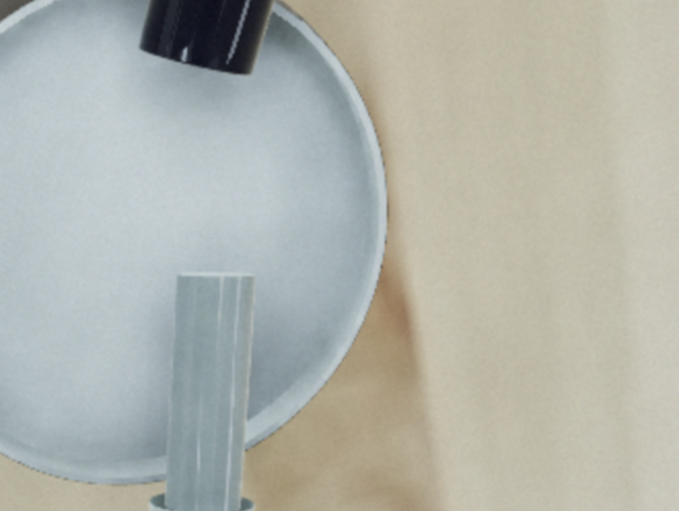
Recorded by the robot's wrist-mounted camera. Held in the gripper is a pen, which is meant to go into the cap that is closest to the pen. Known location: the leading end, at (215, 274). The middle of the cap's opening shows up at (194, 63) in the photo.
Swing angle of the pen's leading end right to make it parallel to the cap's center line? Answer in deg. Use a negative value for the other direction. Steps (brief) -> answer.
Leading end at (215, 274)
20 mm back along its center line: (205, 448)
If it were straight, that would be at (167, 437)
The difference has a component of 38.3 px right
At about 8.44 px/mm, that's 38.3 / 8.44 = 4.5 mm
Its rear end leans asin(4.5 / 20) = 13° that way, so its leading end points left
Final answer: 13

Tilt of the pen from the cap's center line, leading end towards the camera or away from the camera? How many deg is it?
Away, 8 degrees

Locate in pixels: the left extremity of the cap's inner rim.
(147, 51)

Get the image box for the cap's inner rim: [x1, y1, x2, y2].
[147, 51, 240, 74]

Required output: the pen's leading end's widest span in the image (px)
80 px

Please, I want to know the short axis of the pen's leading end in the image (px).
5 px

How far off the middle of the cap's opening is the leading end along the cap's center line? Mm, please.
20.8 mm

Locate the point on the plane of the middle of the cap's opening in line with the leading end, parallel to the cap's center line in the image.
(271, 82)

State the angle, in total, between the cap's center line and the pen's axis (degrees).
15 degrees
